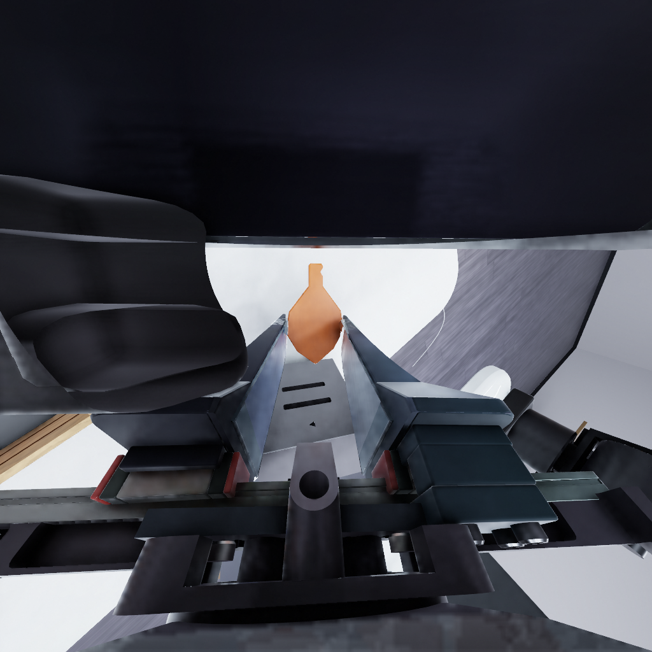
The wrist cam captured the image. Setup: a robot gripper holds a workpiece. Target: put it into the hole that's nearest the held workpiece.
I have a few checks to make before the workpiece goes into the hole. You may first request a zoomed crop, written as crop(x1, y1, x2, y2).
crop(210, 240, 470, 500)
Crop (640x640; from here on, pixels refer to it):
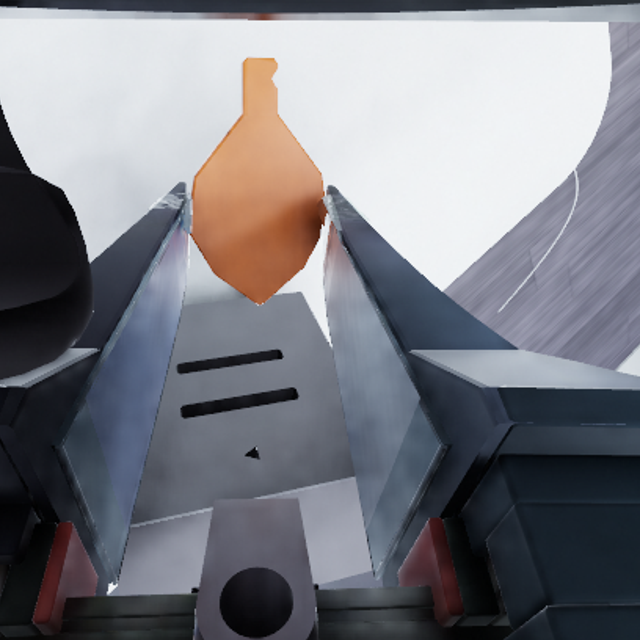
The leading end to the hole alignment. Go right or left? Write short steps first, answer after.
Leading end at [259, 303], hole at [240, 402]
Gap along the axis ≈ 32.7 mm
Pushed straight in, it lands at [258, 406]
Its miss has a component of 17.5 px right
Scale that way ≈ 3.71 px/mm
Offset = 17.5 / 3.71 = 4.7 mm
Answer: left
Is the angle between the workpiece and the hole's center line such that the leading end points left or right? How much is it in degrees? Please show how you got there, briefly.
Leading end at [259, 303]
50 mm back along its center line: [259, 93]
If it were straight, that would be at [261, 97]
The difference has a component of 1.2 px left
At about 4.66 px/mm, that's 1.2 / 4.66 = 0.3 mm
Its back end leans asin(0.3 / 50) = 0° that way
Answer: 0 deg
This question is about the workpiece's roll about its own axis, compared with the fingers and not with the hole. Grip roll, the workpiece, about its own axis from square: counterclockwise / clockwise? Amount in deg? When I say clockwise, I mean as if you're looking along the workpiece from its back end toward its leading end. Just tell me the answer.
counterclockwise, 12 deg
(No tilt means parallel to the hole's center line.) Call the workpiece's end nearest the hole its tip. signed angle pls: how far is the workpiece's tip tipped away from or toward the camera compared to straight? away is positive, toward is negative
-12°
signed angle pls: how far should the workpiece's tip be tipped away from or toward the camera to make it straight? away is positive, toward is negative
+12°
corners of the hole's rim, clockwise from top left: [180, 405], [295, 386], [300, 398], [181, 419]
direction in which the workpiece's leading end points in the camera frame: [-0.01, 0.98, 0.19]
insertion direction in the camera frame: [-0.03, 0.92, 0.40]
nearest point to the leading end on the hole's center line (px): [240, 300]
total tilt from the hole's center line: 12 deg
